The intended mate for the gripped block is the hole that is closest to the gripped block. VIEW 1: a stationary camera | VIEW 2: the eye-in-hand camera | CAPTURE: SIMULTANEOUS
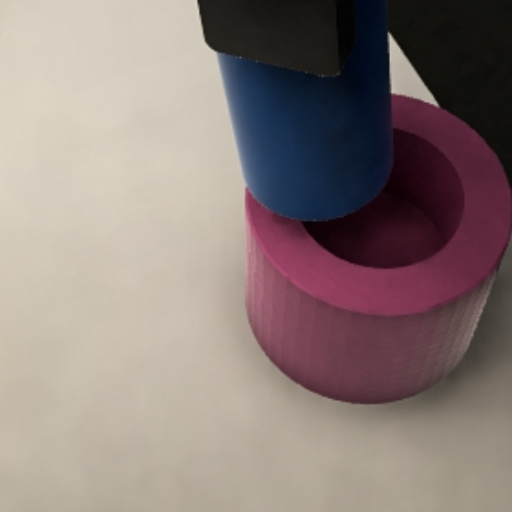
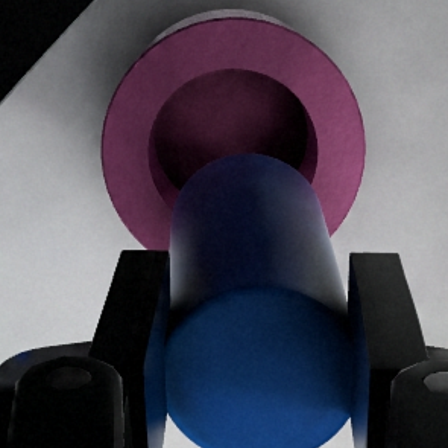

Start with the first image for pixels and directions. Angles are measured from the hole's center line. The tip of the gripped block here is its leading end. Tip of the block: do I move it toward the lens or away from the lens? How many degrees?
Away from the lens, 2°
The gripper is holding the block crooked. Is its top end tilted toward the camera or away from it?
away
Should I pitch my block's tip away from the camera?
Yes.
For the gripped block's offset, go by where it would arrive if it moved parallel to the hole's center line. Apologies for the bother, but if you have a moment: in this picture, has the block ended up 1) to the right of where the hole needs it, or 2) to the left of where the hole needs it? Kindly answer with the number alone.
2
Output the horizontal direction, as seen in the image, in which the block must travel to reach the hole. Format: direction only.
right
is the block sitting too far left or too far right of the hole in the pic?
too far left
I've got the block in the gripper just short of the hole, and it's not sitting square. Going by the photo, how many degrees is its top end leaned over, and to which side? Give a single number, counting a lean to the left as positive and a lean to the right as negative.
8°
